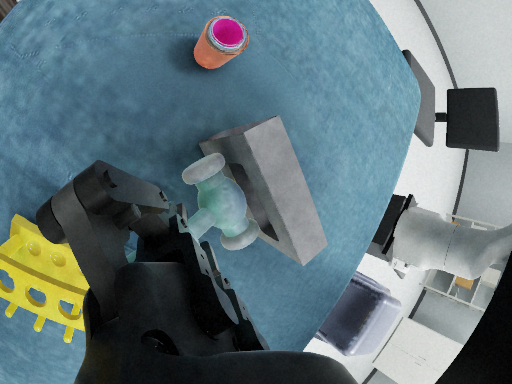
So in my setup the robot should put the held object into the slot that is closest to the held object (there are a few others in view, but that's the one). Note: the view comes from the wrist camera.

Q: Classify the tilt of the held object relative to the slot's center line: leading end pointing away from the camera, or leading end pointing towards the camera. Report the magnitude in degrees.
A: Away, 23°
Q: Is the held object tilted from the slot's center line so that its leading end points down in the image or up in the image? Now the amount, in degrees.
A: Up, 9°
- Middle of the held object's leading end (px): (236, 190)
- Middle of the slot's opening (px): (253, 203)
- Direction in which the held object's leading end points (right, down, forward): [0.53, -0.53, 0.66]
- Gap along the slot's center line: 6.6 mm
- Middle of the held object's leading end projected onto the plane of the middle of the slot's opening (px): (242, 186)
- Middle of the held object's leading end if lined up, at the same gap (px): (247, 207)
